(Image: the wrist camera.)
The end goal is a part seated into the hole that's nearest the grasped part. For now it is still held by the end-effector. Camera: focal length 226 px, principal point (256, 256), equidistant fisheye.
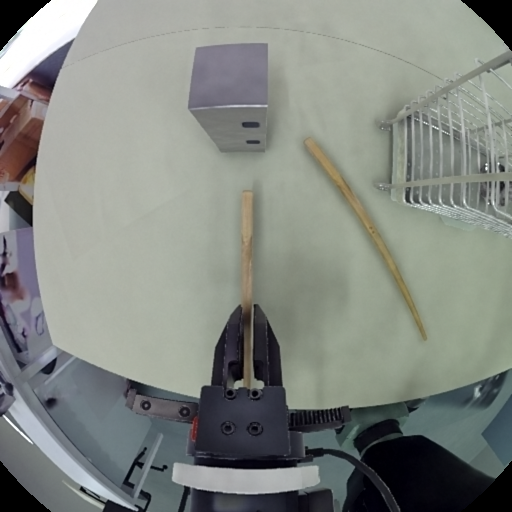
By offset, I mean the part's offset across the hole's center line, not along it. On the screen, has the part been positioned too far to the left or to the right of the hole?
It has been positioned too far to the left.
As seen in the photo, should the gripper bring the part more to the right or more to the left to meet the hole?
It should bring it more to the right.
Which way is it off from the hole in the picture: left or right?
Left
